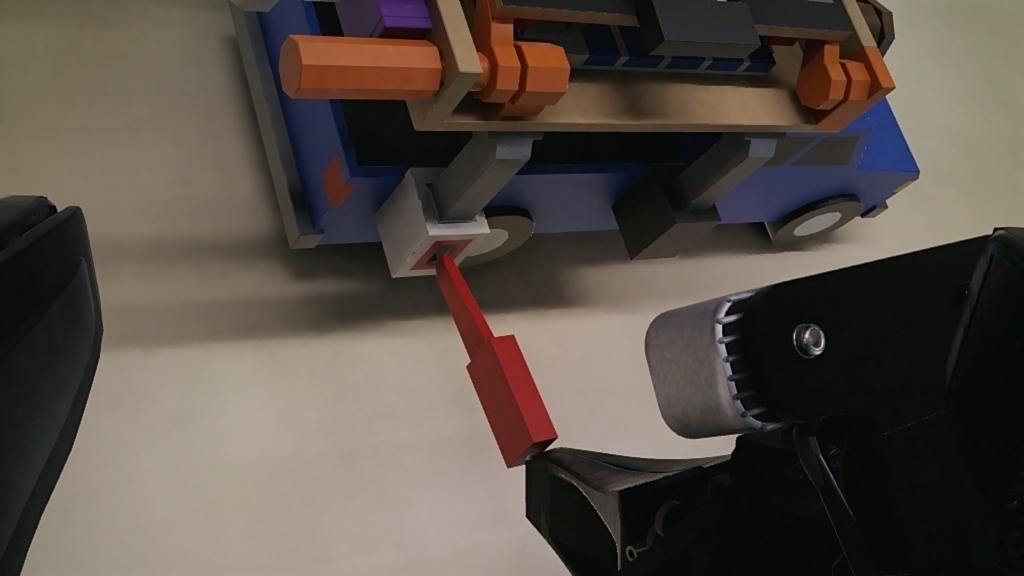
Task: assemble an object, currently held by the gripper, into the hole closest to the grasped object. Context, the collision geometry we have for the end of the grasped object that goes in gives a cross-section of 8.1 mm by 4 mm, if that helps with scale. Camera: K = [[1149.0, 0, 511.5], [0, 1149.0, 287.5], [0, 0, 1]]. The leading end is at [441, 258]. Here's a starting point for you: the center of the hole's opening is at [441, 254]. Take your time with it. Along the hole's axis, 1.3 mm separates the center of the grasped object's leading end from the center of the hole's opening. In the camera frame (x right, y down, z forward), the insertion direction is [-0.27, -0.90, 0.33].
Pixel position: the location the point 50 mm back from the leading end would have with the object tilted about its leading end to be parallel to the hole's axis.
[482, 404]
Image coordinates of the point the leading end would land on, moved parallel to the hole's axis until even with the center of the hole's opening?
[440, 254]
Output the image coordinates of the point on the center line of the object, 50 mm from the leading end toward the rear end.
[498, 395]
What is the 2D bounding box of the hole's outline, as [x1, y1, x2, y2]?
[425, 244, 457, 264]
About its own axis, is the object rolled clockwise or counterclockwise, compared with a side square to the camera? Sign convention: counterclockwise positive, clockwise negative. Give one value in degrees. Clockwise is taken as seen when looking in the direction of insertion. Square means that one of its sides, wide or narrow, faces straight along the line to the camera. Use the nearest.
-35
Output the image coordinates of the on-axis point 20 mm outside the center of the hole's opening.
[457, 311]
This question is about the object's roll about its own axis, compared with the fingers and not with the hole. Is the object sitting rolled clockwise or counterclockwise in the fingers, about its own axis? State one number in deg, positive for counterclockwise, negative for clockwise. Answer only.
-3
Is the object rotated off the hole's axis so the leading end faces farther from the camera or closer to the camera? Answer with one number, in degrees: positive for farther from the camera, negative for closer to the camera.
4
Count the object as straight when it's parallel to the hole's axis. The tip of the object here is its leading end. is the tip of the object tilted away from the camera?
yes
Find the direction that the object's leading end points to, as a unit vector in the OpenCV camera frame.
[-0.37, -0.84, 0.40]
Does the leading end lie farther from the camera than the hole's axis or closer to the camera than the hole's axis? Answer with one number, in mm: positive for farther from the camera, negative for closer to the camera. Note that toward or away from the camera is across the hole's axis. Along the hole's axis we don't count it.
-0.2
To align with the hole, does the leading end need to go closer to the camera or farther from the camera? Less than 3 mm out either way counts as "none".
none
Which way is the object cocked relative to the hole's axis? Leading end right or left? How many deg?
Left, 6 degrees
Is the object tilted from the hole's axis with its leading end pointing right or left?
Left
